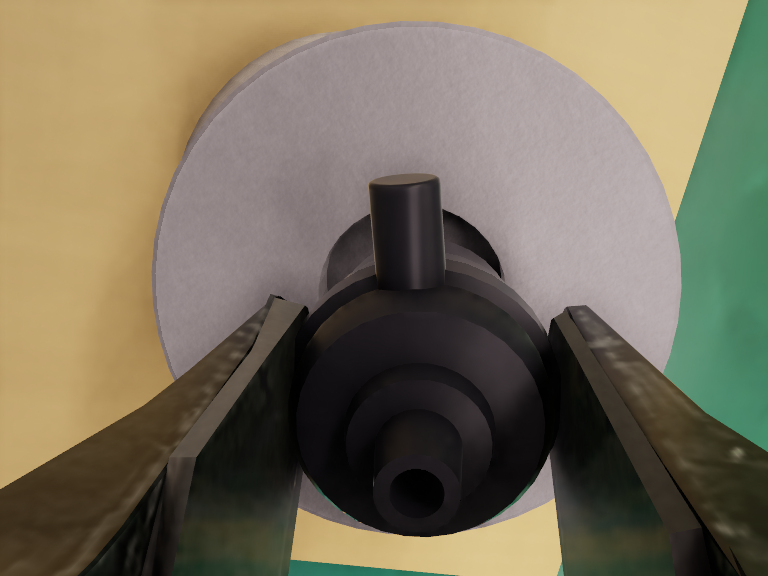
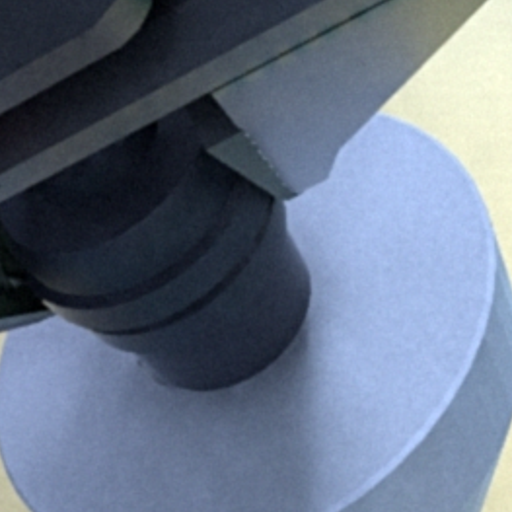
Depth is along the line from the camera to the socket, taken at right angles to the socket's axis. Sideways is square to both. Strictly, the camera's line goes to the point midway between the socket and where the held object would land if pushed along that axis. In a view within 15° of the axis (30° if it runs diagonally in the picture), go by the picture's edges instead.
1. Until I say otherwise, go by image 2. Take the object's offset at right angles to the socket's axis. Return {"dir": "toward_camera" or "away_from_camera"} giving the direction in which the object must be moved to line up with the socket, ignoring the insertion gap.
{"dir": "away_from_camera"}
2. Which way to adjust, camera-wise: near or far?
Far.
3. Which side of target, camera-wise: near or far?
Near.
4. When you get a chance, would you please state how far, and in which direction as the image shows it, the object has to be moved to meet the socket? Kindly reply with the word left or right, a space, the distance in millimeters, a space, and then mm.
left 0.8 mm
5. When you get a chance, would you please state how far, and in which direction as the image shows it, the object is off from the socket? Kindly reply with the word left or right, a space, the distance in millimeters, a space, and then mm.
right 0.8 mm
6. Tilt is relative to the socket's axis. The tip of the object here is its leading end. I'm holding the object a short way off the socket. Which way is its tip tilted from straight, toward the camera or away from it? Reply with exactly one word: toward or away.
away
